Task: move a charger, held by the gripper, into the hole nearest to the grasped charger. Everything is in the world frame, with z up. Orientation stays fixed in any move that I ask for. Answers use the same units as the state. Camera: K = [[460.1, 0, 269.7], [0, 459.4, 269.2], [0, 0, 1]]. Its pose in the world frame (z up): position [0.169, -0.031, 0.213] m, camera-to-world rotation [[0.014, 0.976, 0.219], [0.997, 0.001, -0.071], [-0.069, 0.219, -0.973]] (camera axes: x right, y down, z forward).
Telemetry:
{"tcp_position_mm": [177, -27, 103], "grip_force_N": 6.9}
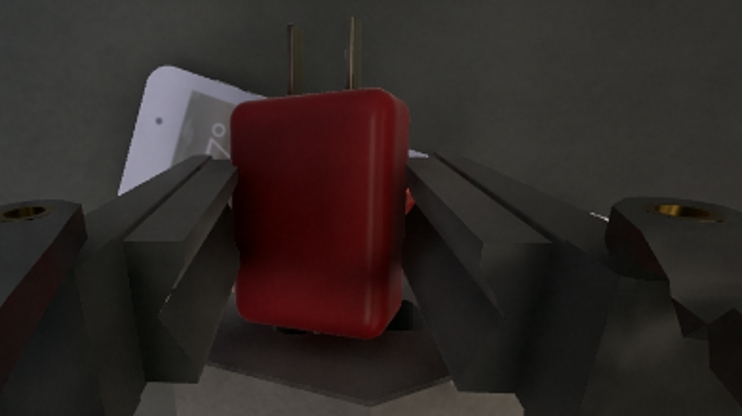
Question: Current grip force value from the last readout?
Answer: 6.9 N
